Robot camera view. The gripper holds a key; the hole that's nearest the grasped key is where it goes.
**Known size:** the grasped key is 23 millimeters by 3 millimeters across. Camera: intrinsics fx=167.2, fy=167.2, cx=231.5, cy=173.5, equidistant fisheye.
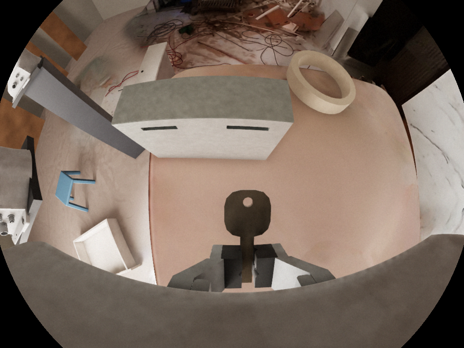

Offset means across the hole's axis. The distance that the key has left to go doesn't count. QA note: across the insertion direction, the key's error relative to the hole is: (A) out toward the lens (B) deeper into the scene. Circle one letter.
A

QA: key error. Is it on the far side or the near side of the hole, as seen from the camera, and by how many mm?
Near side, 4 mm

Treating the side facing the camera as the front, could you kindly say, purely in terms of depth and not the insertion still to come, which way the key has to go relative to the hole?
Toward the back

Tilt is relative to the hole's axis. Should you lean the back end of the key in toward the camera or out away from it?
toward

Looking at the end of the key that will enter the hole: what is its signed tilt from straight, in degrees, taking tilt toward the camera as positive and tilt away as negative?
11.0°
